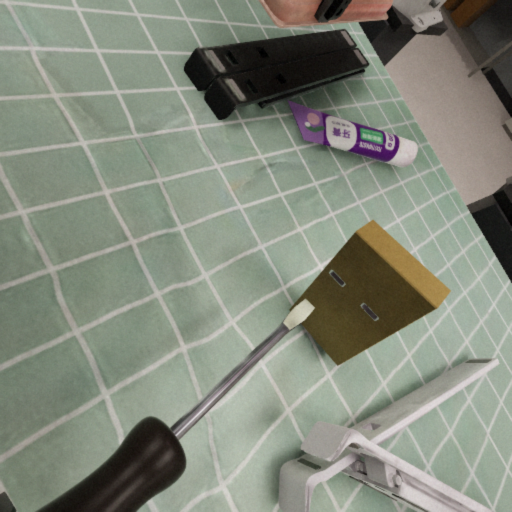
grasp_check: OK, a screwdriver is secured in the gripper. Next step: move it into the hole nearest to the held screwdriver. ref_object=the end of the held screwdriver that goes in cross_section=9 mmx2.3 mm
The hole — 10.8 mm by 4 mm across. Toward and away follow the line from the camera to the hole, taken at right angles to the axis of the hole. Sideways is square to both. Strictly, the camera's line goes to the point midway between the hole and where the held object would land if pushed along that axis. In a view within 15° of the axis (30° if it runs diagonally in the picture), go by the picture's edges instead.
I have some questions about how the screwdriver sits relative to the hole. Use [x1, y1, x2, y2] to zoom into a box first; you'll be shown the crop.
[260, 250, 370, 360]
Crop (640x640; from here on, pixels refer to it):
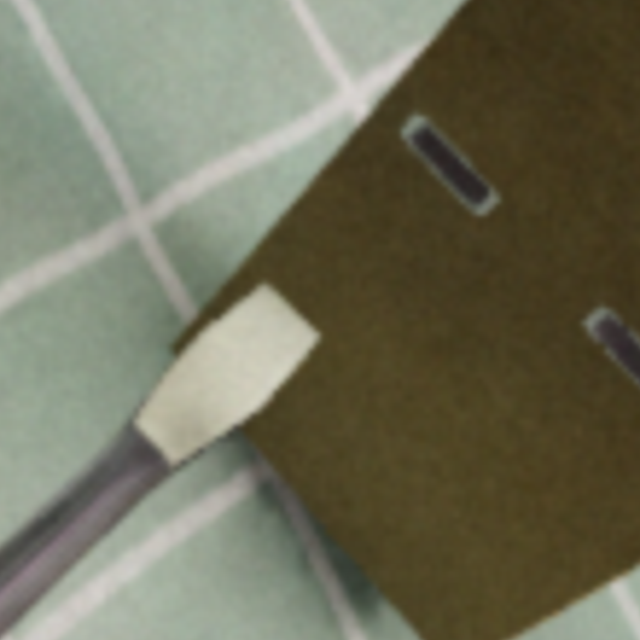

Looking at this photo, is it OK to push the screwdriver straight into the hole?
No. Swing the screwdriver's tail end 4° toward the top of the picture and 6° to the far side, pivoting on its leading end. Twist it 2° clockwise, as seen from its tail end. Shift the screwdriver 1.7 mm toward the top of the picture and 2.9 mm to the near side. Then slide it straight in.

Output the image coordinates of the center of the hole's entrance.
(449, 165)

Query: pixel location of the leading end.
(290, 311)

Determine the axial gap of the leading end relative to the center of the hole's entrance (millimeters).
27.3 mm

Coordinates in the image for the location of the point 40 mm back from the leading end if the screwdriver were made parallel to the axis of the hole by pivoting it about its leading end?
(11, 534)

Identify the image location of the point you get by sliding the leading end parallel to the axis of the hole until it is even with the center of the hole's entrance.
(445, 189)
